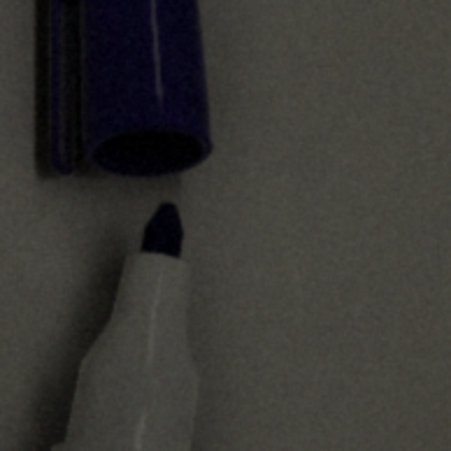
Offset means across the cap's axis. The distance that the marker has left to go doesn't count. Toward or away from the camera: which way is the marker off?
Toward the camera
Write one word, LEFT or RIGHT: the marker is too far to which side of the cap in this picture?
RIGHT
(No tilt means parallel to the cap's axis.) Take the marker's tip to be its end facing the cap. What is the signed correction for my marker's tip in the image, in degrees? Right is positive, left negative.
-12°
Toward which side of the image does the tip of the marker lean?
Right
